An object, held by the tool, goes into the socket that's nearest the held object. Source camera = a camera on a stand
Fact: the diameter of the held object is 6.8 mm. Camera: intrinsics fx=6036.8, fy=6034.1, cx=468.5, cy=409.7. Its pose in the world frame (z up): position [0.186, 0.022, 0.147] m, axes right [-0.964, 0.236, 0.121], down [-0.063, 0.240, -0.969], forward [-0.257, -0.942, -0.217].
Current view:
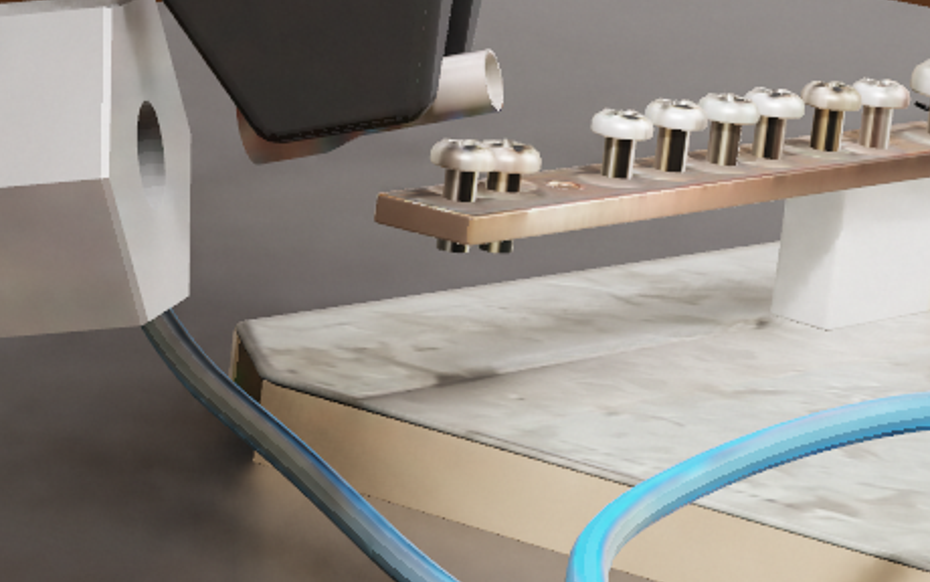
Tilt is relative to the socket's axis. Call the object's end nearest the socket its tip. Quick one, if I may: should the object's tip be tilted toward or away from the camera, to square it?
Toward
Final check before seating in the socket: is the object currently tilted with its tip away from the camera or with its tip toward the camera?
It is tilted with its tip 5° away from the camera.
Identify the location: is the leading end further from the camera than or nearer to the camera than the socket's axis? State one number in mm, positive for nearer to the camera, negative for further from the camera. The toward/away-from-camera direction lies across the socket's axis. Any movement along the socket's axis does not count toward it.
0.2
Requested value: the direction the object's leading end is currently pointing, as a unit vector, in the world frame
[0.83, -0.45, -0.32]
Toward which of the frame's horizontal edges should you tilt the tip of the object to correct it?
Toward the top edge
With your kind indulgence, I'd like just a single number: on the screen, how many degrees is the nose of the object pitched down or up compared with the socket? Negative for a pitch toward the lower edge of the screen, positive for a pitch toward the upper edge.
-5°
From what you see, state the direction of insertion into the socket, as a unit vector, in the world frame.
[0.89, -0.39, -0.24]
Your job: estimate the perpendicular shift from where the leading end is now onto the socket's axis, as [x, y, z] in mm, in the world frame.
[-0.4, 0.2, -1.8]
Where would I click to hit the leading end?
(250, 123)
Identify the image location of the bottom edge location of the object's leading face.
(257, 165)
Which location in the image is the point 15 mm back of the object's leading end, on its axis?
(426, 92)
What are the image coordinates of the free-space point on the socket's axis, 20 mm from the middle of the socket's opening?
(391, 133)
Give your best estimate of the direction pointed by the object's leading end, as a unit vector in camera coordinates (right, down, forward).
[-0.95, 0.15, 0.28]
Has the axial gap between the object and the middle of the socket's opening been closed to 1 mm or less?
No
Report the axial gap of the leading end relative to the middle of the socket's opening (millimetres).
8.6 mm
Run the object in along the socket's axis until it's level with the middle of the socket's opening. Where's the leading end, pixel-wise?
(148, 132)
